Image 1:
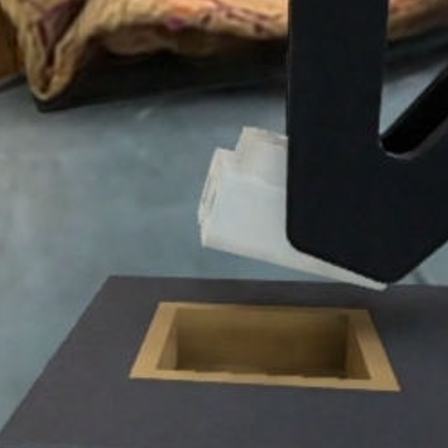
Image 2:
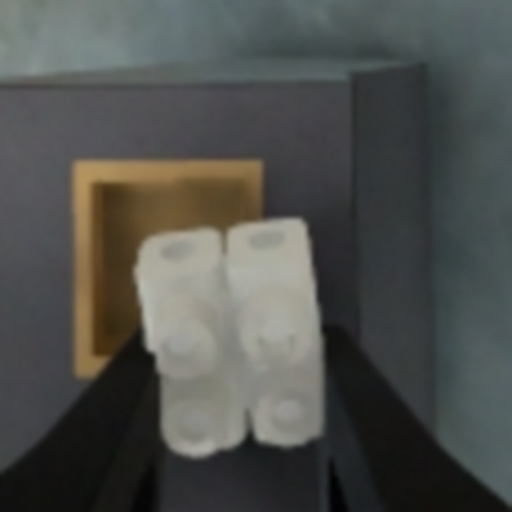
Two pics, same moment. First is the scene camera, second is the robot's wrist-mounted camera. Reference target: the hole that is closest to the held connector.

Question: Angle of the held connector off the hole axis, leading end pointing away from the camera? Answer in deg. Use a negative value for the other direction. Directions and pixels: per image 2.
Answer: -14
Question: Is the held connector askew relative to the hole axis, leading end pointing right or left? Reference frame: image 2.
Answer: Left
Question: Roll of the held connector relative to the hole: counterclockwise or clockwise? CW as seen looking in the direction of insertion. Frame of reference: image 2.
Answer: Counterclockwise
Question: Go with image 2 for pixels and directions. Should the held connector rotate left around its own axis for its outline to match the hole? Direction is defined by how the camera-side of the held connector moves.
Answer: No
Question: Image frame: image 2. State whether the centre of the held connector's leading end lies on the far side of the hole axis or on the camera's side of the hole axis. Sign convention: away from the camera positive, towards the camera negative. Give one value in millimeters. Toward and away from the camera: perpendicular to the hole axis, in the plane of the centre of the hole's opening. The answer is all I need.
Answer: 0
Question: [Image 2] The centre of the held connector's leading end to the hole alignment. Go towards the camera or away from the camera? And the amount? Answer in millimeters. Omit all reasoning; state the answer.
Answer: 0 mm
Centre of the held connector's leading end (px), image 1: (281, 250)
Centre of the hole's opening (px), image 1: (261, 339)
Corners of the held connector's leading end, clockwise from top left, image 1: (197, 212), (345, 250), (383, 295), (203, 249)
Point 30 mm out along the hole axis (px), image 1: (268, 104)
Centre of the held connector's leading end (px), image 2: (237, 308)
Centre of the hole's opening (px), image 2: (168, 268)
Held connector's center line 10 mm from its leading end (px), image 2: (235, 357)
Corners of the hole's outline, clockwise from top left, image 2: (90, 180), (244, 179), (246, 356), (91, 356)
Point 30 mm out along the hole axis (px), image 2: (136, 348)
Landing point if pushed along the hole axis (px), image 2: (239, 286)
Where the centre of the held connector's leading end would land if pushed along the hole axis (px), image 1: (279, 313)
